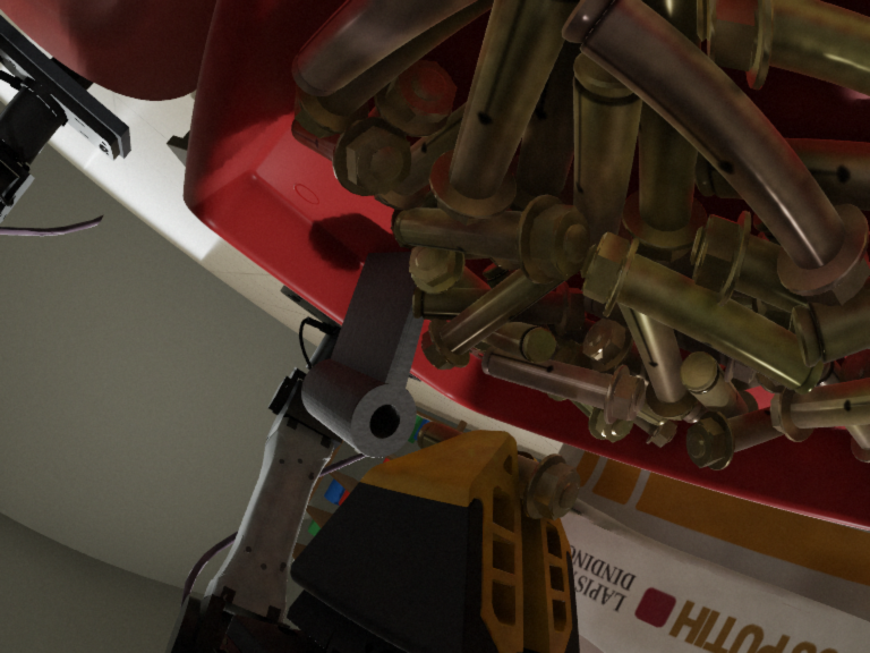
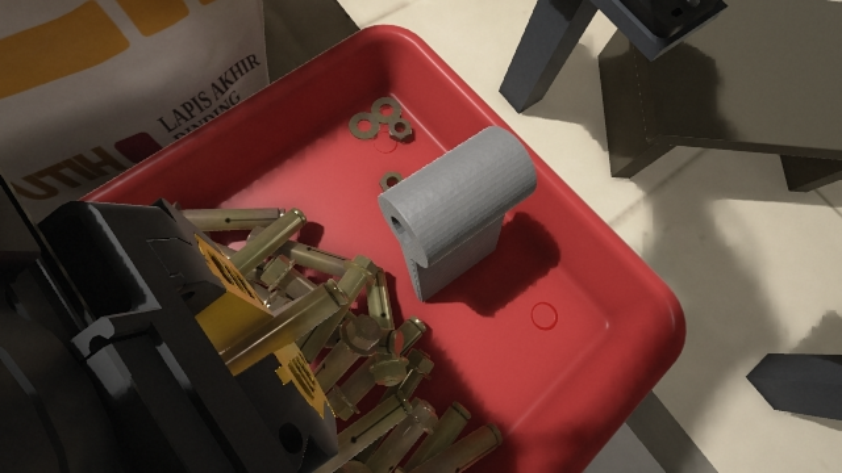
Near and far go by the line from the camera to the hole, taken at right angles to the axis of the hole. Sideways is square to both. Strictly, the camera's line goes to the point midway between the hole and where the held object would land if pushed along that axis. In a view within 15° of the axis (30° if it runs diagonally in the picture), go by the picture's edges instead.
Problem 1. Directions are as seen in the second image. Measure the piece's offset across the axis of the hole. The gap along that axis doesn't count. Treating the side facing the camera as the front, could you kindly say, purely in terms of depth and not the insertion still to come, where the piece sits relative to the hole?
Behind it

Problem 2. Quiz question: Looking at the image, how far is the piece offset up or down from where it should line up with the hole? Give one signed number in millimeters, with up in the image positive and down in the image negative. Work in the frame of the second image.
-5 mm
